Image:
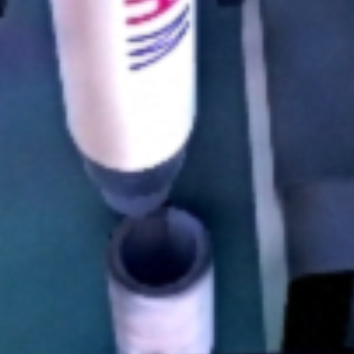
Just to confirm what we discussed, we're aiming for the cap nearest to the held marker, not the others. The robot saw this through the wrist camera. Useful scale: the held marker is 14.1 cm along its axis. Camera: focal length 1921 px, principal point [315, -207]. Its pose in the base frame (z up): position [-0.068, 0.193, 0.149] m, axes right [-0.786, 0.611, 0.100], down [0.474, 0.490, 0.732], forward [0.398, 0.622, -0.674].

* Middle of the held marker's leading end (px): [138, 213]
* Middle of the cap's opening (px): [158, 251]
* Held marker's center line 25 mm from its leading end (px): [133, 142]
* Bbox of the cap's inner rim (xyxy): [119, 216, 197, 286]
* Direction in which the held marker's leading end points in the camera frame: [-0.05, 0.56, 0.83]
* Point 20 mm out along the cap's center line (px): [153, 177]
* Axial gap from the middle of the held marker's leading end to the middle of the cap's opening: 7 mm
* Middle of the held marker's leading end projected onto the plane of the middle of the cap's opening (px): [140, 237]
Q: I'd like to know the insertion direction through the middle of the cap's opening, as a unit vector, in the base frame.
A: [0.63, 0.77, 0.00]
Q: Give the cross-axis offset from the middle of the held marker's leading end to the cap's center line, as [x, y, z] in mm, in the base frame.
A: [-2.0, 1.6, 2.4]
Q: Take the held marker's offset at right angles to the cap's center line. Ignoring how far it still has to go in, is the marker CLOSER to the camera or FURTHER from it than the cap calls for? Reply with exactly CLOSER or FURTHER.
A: FURTHER
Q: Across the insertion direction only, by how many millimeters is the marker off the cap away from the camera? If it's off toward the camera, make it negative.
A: +2 mm
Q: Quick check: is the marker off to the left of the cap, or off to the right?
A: It's off to the left.
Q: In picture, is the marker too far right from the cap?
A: No
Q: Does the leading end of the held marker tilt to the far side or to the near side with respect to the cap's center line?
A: Far side
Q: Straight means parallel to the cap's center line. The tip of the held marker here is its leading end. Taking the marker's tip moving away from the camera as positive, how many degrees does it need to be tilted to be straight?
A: -9°
